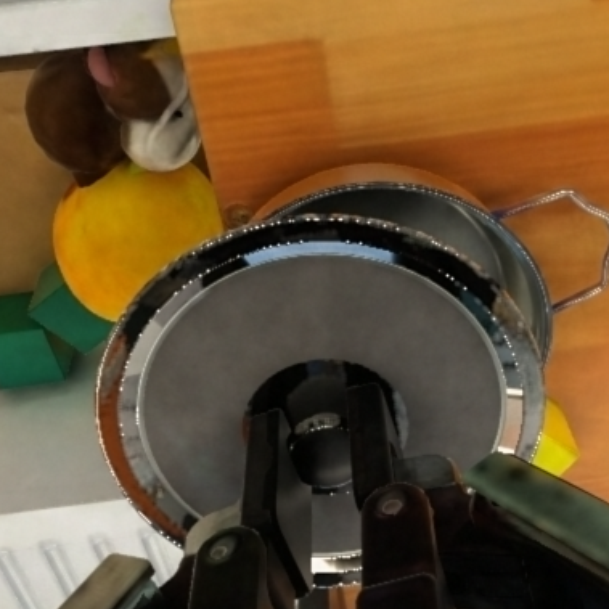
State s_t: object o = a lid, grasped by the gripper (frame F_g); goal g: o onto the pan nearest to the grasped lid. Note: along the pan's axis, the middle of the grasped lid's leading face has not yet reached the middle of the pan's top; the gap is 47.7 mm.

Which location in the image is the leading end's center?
[326, 421]

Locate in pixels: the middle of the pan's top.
[378, 350]

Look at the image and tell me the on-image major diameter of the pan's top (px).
357 px

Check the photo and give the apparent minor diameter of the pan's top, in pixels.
297 px

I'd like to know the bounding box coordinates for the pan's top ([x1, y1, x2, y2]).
[198, 184, 554, 481]

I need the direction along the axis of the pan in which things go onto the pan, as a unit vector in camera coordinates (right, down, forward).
[-0.08, -0.59, 0.80]

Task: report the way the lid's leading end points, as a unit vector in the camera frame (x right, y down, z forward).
[-0.09, -0.54, 0.84]

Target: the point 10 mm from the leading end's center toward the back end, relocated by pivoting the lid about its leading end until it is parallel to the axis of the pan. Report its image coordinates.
[326, 450]

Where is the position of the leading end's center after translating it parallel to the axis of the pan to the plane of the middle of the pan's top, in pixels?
[323, 310]

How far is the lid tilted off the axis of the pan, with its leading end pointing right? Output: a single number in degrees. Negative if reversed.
-0.5

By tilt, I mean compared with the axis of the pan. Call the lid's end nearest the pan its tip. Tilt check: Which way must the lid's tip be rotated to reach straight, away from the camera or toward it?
The tip must be rotated 3.9° toward the camera.

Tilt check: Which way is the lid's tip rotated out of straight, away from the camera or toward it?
The tip is rotated 3.9° away from the camera.

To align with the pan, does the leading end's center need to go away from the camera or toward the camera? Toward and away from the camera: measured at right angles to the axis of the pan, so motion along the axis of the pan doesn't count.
Away

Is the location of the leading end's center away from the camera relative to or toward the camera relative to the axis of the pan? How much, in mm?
Toward, 14 mm

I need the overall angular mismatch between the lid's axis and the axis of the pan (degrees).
3.9 deg
